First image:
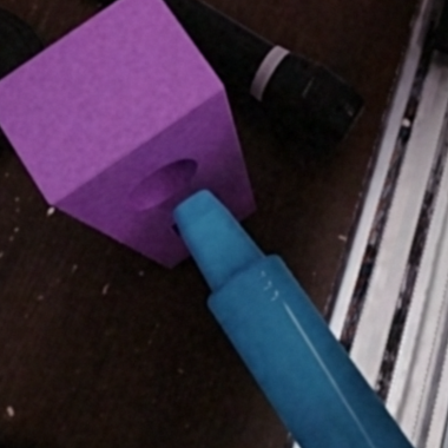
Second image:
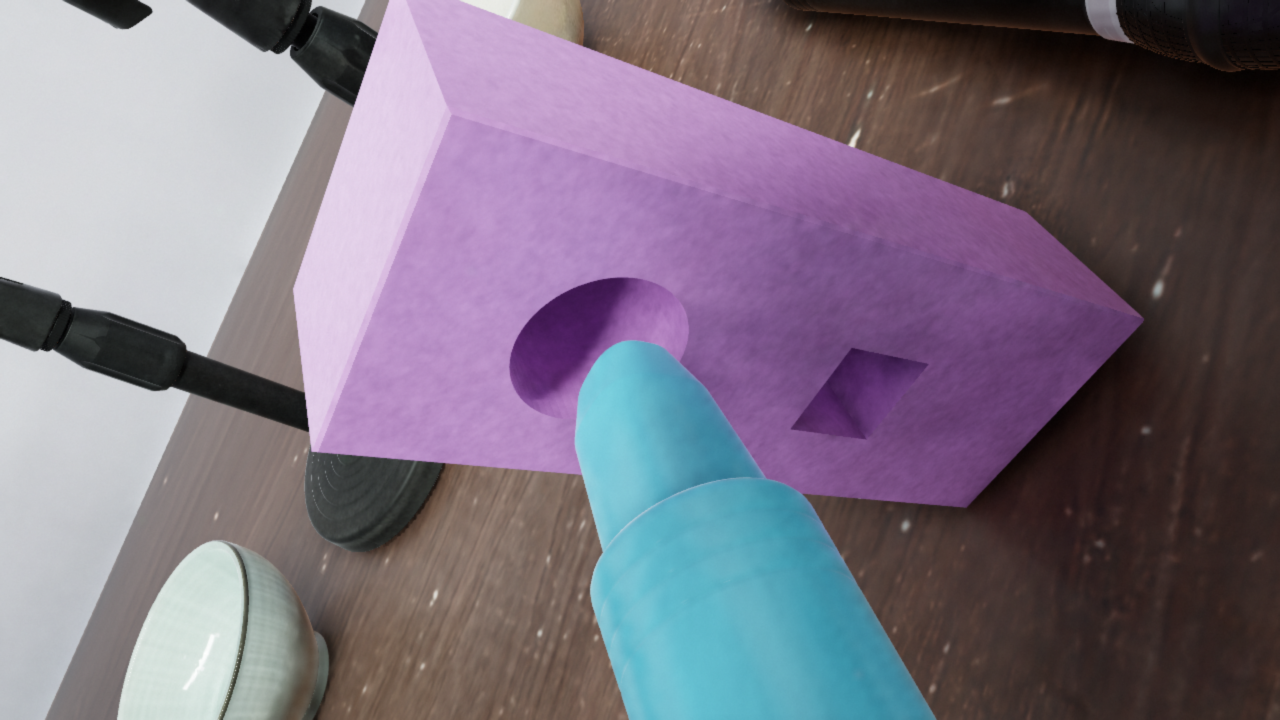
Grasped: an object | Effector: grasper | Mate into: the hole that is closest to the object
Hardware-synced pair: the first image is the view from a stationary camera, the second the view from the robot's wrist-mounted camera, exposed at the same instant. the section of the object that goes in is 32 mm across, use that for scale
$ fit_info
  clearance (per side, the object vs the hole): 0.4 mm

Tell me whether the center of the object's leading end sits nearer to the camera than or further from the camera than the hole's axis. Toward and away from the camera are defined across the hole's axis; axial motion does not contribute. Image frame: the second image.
nearer

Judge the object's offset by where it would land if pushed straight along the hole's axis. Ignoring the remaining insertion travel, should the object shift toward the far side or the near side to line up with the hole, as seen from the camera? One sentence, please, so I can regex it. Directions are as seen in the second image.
It should shift toward the far side.

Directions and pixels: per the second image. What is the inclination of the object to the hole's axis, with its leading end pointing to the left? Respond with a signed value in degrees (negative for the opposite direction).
-1

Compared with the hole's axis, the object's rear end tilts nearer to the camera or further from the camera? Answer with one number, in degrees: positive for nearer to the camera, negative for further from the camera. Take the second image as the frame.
+1
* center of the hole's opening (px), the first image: x=162, y=185
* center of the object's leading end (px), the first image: x=190, y=202
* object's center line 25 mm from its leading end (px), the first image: x=226, y=255
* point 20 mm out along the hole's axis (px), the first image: x=190, y=227
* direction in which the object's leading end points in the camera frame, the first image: [-0.55, -0.81, 0.18]
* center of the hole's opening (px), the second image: x=601, y=352
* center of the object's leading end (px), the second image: x=623, y=377
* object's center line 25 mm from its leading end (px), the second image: x=675, y=495
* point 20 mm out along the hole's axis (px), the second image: x=638, y=434
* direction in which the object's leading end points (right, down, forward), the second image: [-0.31, -0.66, 0.69]
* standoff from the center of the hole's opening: 1.3 cm
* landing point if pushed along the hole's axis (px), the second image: x=599, y=325
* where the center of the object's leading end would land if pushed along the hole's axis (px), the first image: x=172, y=175
